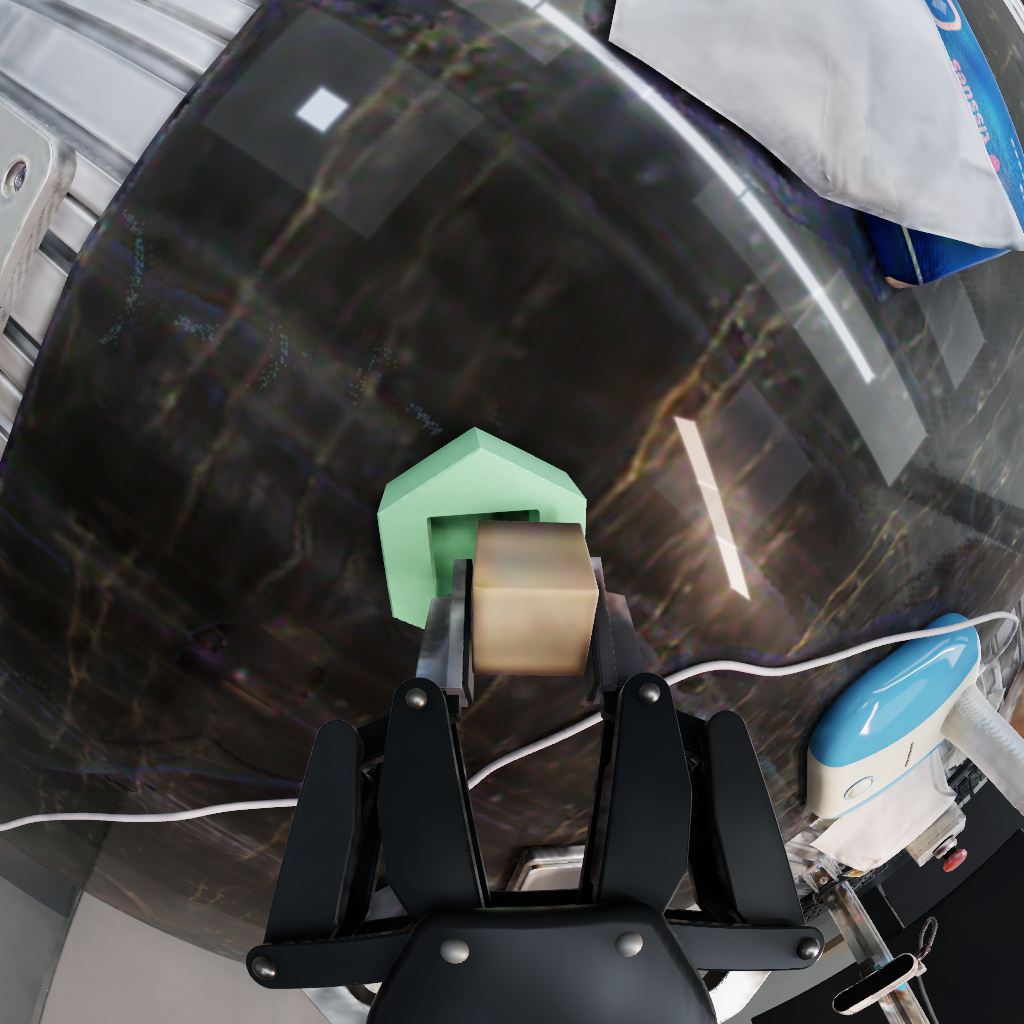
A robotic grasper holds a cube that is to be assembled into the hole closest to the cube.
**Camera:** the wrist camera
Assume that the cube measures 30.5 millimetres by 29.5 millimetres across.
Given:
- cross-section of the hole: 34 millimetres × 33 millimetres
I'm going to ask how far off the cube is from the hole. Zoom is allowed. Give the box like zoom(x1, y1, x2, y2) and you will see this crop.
zoom(360, 380, 710, 730)
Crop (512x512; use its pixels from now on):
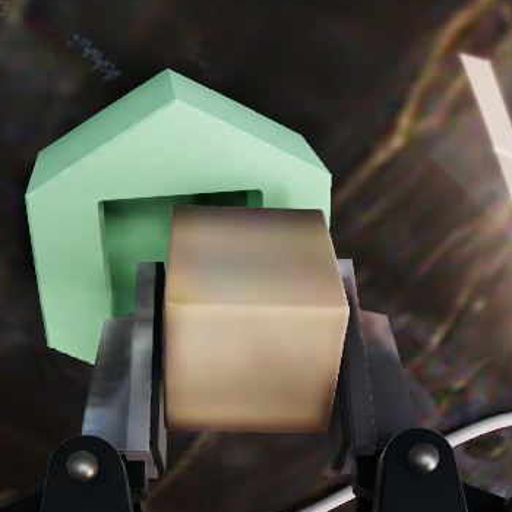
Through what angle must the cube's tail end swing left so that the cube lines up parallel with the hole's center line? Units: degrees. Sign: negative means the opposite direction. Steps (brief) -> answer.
Leading end at x=244, y=266
30 mm back along its center line: x=250, y=360
If it were straight, that would be at x=271, y=346
The difference has a component of 23.1 px left
At about 5.71 px/mm, that's 23.1 / 5.71 = 4.0 mm
Its tail end leans asin(4.0 / 30) = 8° that way, so its leading end points right
So: -8
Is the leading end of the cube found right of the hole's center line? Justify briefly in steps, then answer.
Leading end at x=244, y=266, hole at x=184, y=266
Gap along the axis ≈ 3.3 mm
Pushed straight in, it lands at x=242, y=259
Its miss has a component of 57.8 px right
Scale that way ≈ 4.7 px/mm
Offset = 57.8 / 4.7 = 12.3 mm
So: yes
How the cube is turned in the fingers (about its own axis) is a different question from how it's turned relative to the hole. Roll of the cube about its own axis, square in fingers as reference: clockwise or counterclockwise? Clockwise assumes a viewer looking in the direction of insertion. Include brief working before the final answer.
Across its leading end, its midline runs from x=171, y=264 to x=316, y=268
Square in the fingers, that would run from x=171, y=267 to x=316, y=265
So it's rolled about 3° clockwise
So: clockwise
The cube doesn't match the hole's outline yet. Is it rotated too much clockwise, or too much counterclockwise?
It's rotated too much clockwise.
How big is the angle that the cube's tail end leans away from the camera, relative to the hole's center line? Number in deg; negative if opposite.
4
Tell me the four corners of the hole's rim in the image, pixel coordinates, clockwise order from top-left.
x=97, y=200, x=262, y=188, x=262, y=324, x=111, y=337
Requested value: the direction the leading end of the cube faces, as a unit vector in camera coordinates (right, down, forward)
[-0.01, -0.47, 0.88]
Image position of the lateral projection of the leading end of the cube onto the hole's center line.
x=185, y=273
